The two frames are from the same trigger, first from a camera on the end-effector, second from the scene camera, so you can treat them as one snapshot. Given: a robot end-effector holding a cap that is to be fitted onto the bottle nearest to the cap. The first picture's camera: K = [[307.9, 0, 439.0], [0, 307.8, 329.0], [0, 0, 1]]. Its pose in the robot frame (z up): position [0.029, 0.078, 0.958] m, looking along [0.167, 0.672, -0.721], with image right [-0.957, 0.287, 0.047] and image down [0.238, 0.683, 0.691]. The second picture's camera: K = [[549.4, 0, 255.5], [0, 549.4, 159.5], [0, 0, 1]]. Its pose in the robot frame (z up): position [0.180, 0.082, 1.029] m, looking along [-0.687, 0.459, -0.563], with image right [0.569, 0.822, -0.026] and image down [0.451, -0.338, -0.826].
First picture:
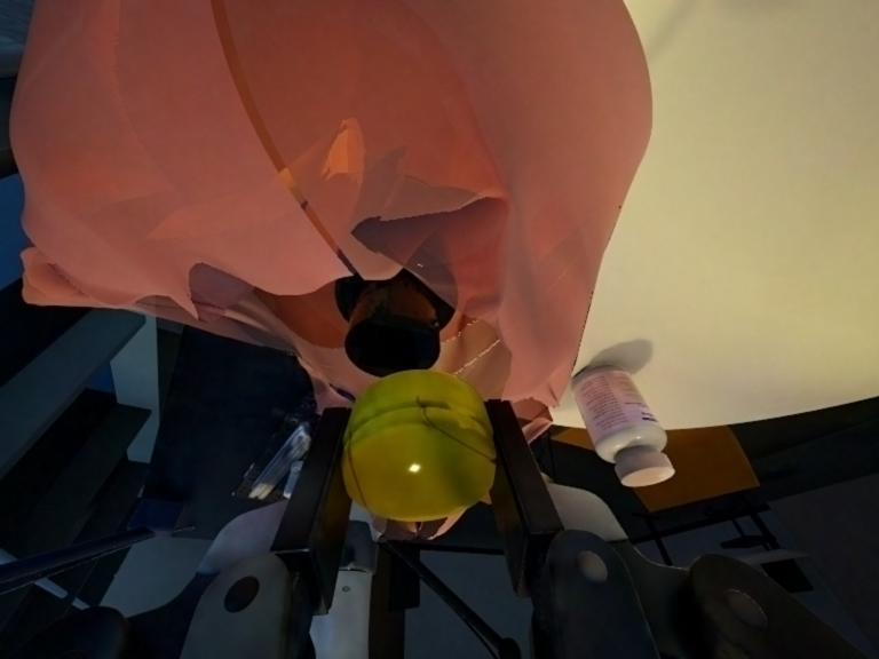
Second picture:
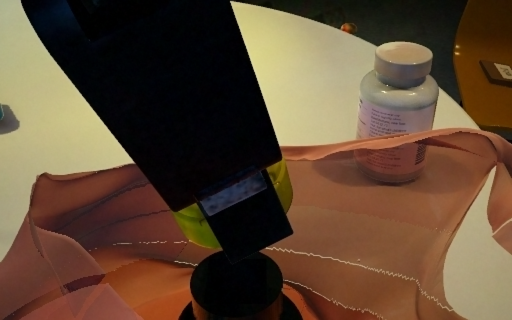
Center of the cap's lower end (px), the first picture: (419, 424)
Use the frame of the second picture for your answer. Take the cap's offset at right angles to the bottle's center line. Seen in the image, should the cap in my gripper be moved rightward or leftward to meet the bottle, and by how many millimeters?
Leftward, 1 mm
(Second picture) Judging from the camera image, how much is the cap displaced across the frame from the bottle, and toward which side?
1 mm toward the right
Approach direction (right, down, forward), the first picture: [-0.05, -0.69, 0.72]
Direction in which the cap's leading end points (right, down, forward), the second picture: [0.27, 0.76, 0.59]
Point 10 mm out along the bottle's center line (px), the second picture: (235, 259)
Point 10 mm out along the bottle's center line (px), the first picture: (391, 373)
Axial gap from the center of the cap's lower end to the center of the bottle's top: 27 mm
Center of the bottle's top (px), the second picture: (236, 280)
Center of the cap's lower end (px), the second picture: (235, 203)
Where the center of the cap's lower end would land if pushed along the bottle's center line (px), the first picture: (419, 356)
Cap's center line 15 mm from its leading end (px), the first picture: (420, 470)
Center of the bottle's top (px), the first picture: (393, 350)
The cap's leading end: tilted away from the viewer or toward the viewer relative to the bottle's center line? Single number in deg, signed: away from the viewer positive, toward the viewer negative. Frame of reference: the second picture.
3
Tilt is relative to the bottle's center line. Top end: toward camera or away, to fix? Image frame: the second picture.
away
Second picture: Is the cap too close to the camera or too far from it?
Too far
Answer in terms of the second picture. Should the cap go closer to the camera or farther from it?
Closer
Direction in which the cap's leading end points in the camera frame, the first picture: [-0.06, -0.49, 0.87]
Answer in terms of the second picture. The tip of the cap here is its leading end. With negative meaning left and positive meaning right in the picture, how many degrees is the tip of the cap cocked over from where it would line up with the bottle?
14°
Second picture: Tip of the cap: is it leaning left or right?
Right.
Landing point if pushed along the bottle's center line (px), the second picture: (238, 260)
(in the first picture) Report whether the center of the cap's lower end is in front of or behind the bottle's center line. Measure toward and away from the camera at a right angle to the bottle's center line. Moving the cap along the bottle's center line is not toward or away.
Behind
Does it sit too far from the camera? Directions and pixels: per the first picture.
Yes.
